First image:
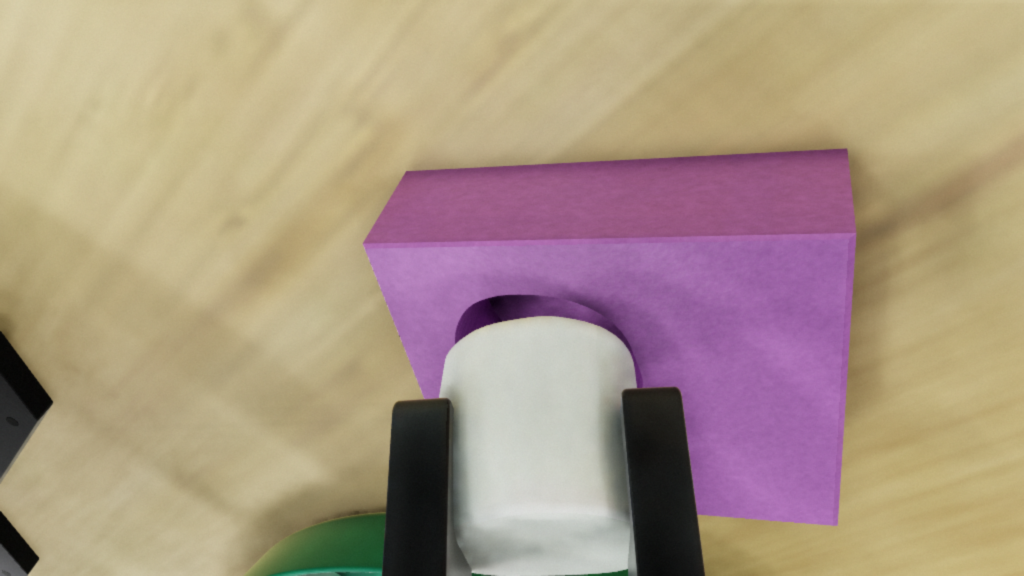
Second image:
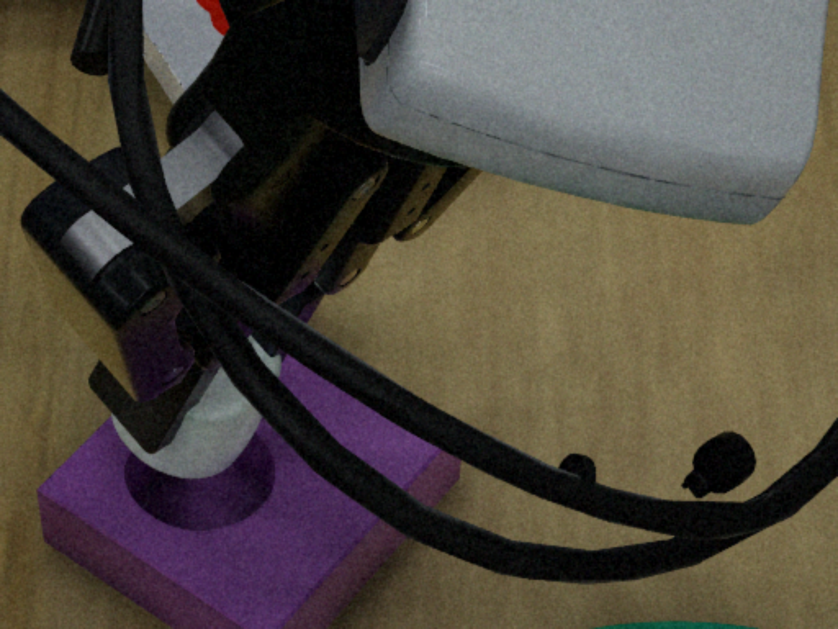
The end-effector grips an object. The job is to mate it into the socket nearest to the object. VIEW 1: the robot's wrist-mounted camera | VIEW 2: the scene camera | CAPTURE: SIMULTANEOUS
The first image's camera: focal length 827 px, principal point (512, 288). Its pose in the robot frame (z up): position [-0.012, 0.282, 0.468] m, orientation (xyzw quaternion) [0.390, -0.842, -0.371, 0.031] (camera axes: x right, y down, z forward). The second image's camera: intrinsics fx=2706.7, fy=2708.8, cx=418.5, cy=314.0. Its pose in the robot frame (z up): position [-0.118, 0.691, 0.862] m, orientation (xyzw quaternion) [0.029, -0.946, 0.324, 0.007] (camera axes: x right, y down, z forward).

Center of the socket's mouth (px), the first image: (545, 367)
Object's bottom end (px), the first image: (540, 357)
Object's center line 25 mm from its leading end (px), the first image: (545, 526)
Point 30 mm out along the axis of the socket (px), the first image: (499, 527)
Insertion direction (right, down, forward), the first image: [0.24, -0.65, 0.72]
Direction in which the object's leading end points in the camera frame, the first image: [0.00, -0.84, 0.55]
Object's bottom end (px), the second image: (174, 428)
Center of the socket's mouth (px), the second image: (199, 473)
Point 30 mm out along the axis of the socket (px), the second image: (195, 390)
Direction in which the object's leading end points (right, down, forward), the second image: [-0.38, 0.54, 0.76]
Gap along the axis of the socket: 6.4 mm
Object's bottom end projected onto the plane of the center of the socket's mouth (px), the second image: (175, 445)
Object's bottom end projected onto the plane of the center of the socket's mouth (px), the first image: (549, 327)
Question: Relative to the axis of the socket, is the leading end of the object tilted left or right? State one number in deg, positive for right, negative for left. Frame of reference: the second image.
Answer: -20
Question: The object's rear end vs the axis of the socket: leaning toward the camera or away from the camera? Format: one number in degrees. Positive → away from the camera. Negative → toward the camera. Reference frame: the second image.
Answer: -5
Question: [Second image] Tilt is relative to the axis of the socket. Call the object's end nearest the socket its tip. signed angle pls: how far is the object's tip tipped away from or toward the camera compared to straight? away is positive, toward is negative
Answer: +5°
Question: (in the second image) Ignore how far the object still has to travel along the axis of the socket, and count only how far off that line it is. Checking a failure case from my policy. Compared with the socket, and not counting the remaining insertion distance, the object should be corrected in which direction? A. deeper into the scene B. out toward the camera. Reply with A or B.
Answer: B
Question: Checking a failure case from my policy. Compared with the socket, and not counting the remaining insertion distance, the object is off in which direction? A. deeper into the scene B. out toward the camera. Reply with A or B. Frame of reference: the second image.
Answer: A
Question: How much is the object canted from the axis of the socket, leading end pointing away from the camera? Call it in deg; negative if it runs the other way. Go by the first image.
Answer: -13
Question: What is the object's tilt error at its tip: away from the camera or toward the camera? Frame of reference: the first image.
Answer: The tip is off by 13° toward the camera.
